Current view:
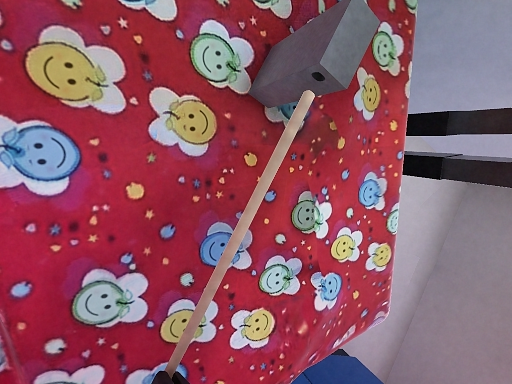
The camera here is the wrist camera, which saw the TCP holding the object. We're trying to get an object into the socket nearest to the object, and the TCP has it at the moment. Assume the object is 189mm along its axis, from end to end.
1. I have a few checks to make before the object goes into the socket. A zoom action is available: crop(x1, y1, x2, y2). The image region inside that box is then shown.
crop(250, 40, 380, 170)
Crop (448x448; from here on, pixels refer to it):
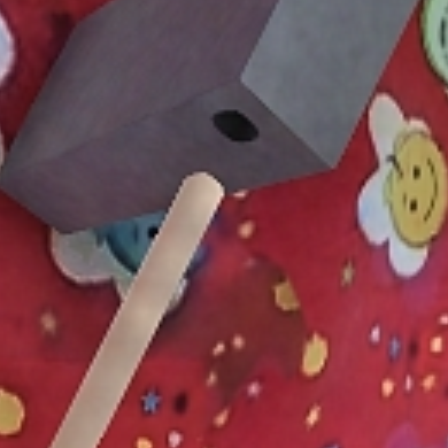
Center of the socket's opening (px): (235, 126)
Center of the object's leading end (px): (206, 182)
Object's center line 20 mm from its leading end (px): (134, 325)
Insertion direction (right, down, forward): [0.45, -0.89, 0.05]
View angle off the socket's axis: 60.5 degrees
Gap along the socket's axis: 9.4 mm
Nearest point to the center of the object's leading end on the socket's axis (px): (202, 191)
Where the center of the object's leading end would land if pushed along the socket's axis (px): (239, 116)
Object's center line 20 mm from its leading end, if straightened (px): (134, 325)

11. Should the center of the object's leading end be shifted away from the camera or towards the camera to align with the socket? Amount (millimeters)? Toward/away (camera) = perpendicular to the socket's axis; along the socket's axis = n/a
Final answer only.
2.5 mm away
